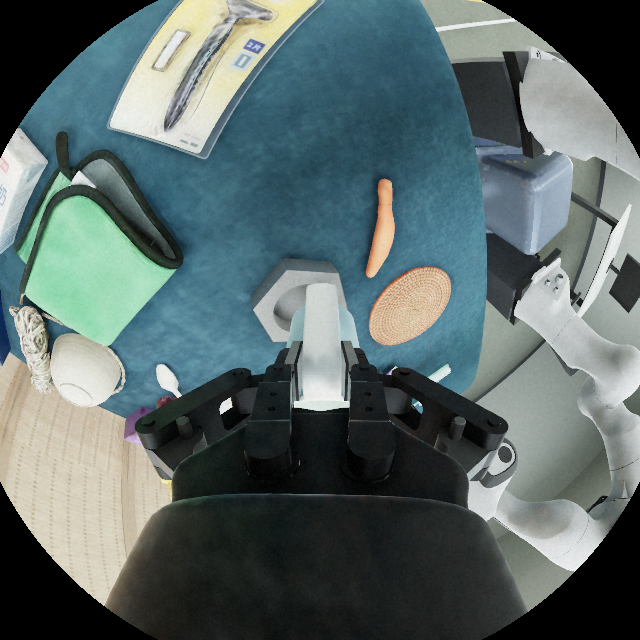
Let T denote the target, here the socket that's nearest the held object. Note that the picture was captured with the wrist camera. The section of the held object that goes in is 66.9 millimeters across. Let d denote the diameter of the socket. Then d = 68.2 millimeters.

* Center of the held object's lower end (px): (322, 322)
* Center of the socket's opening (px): (303, 310)
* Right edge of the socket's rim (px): (332, 297)
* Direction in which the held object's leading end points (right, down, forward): [0.01, -0.73, 0.68]
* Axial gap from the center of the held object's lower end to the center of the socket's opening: 25.2 mm
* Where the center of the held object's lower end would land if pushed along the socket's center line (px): (315, 307)
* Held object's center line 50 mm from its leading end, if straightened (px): (340, 359)
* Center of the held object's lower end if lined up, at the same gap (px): (310, 325)
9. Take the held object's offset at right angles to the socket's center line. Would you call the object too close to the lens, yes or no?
No
